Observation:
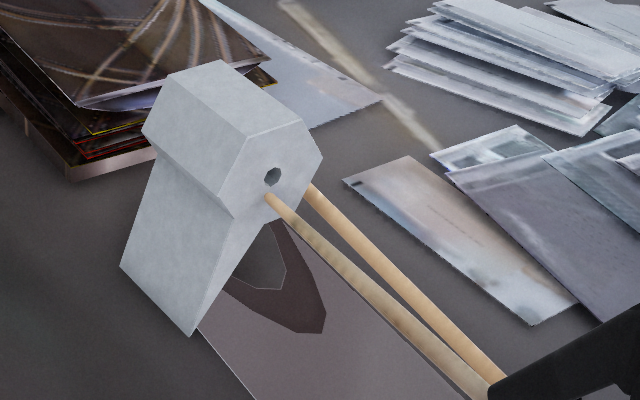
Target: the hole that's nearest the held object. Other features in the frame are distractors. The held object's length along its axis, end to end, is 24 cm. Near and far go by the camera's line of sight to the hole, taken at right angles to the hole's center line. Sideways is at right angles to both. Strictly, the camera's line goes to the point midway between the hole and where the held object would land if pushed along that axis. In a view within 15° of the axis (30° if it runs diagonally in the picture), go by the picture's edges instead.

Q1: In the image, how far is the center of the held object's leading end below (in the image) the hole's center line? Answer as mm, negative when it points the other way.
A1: 5
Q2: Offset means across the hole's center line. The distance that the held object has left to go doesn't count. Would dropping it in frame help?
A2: No
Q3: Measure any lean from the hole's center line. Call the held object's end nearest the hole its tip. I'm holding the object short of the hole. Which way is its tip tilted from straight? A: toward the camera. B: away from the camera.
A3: B
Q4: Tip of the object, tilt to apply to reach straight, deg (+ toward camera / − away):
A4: 3°
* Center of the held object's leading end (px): [266, 195]
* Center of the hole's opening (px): [272, 176]
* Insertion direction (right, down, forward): [-0.62, -0.49, 0.61]
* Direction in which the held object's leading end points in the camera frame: [-0.58, -0.50, 0.64]
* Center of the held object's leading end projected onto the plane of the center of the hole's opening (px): [263, 193]
